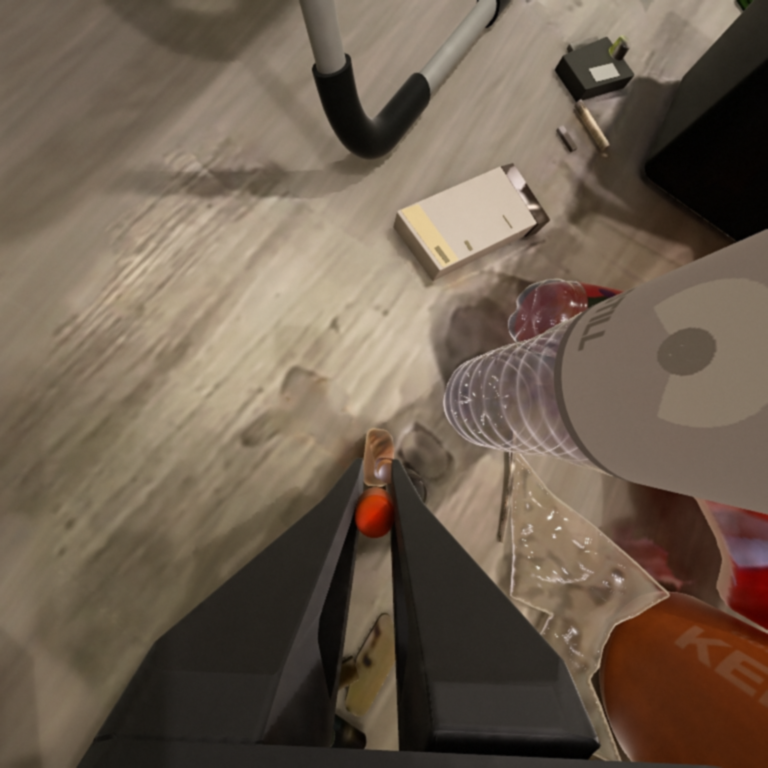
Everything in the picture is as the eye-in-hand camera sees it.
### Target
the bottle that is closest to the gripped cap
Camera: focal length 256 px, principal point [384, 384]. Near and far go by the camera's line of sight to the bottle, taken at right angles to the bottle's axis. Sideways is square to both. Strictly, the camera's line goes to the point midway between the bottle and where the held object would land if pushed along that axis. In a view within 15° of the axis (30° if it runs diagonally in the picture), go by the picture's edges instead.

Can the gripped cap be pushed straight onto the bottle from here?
No. Swing the gripped cap's tail end 4° right and 8° away from the camera, pivoting on its leading end. Shift the gripped cap 10 mm right. Then slide it straight on.

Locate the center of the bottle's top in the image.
[388, 473]

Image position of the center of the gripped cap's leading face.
[375, 505]

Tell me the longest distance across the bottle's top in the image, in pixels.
21 px

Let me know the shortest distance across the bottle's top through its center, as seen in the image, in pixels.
20 px

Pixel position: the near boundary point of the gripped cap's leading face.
[367, 488]

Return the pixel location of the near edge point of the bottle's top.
[384, 464]

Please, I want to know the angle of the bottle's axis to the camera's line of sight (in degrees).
16°

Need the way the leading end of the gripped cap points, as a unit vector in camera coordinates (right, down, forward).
[-0.02, 0.21, 0.98]

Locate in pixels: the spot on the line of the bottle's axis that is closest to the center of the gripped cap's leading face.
[401, 491]

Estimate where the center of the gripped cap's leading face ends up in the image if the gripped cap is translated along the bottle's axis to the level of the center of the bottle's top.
[368, 483]

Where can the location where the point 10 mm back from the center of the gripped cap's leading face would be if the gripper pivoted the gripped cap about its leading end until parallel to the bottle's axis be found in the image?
[379, 517]
